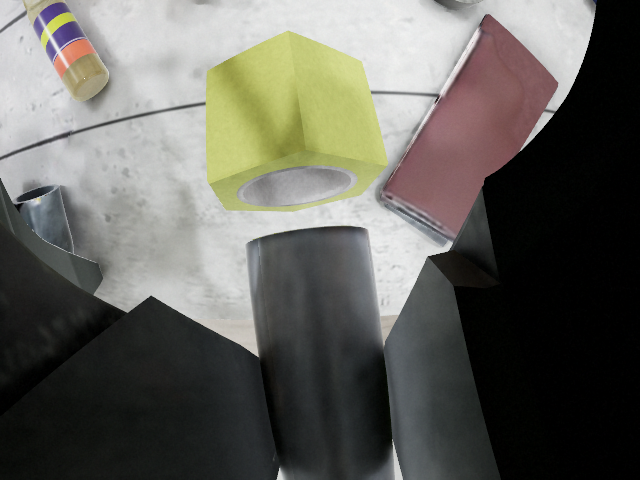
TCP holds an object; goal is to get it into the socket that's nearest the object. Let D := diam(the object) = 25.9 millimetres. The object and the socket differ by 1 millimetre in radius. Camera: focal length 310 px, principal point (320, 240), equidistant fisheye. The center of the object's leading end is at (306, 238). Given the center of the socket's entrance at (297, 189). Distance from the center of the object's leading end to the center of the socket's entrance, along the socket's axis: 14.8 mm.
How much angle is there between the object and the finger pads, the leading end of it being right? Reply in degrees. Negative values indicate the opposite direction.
0

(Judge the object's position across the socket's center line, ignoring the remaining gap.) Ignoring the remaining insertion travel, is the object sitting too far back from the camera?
No.

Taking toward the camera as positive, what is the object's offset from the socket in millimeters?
12.2 mm

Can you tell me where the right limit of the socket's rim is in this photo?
(350, 182)

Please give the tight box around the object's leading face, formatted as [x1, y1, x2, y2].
[244, 224, 368, 248]

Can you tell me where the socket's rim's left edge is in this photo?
(244, 197)

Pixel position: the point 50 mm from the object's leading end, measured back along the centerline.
(335, 455)

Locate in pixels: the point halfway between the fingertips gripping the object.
(326, 360)

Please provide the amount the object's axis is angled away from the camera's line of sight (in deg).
82 degrees

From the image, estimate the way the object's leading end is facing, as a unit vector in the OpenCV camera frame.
[-0.13, -0.98, 0.13]

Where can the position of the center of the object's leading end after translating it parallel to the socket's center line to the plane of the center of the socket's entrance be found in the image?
(297, 172)

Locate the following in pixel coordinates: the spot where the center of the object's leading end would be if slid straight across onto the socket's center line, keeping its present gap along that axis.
(305, 246)

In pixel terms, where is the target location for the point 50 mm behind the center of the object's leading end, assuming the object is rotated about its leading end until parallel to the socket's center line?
(340, 455)
